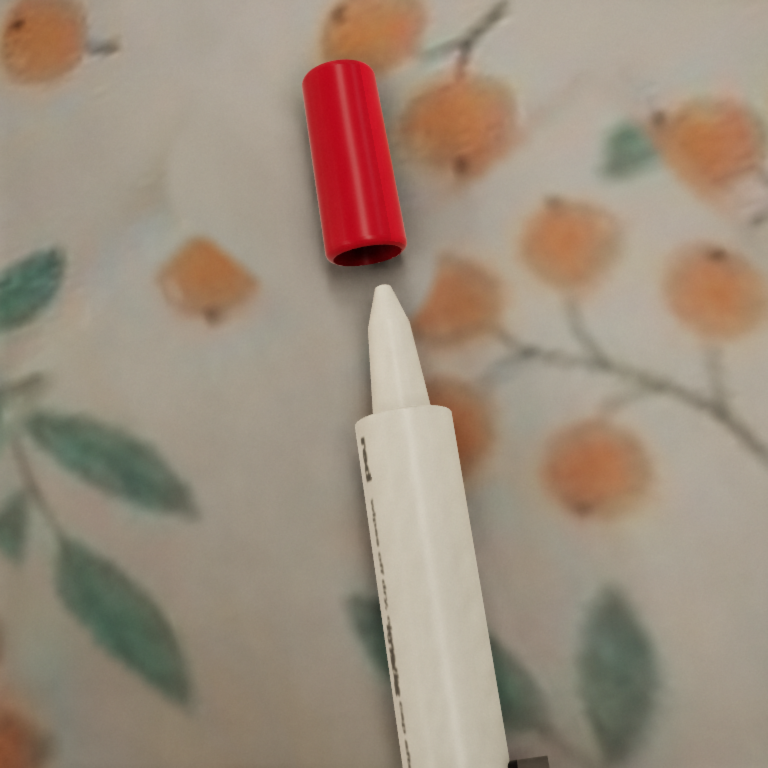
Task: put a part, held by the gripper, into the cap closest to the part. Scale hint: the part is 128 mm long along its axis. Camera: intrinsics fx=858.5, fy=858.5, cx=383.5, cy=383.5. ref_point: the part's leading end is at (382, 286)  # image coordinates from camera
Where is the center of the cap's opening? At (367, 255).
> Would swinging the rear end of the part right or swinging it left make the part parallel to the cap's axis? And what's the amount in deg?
Right, 1 degree
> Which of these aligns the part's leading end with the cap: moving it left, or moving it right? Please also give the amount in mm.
Left, 2.0 mm
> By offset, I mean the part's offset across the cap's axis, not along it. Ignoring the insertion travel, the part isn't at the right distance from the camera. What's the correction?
Move it farther from the camera.
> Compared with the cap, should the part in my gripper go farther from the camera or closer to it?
It should go farther from the camera.
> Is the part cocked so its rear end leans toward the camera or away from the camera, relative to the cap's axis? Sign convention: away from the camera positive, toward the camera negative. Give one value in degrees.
-8
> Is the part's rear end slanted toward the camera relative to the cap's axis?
Yes
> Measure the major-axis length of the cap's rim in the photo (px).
69 px
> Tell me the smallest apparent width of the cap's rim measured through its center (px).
18 px
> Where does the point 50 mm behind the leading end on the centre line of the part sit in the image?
(423, 548)
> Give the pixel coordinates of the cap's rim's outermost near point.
(365, 246)
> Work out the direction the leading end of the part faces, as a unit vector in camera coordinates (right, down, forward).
[-0.14, -0.95, 0.26]
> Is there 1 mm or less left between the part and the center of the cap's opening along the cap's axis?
No
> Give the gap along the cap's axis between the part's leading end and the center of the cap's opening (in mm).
7.7 mm
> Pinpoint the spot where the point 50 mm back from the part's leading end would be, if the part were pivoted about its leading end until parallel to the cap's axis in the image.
(426, 548)
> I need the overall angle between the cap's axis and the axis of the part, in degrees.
8 degrees
